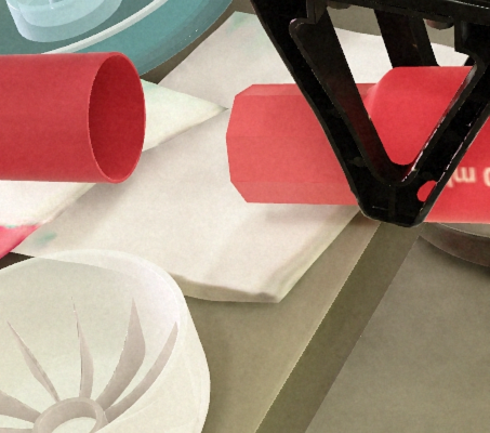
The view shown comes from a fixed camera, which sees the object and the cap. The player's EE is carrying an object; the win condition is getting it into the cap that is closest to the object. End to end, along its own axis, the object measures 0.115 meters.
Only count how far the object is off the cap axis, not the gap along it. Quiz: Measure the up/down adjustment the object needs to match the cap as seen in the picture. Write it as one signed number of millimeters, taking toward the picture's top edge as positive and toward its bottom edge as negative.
+6.3 mm

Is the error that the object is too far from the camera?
No

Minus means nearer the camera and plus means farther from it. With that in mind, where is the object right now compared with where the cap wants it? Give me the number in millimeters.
-17.2 mm

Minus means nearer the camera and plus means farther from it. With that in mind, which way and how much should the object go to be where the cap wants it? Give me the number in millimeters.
+17.2 mm
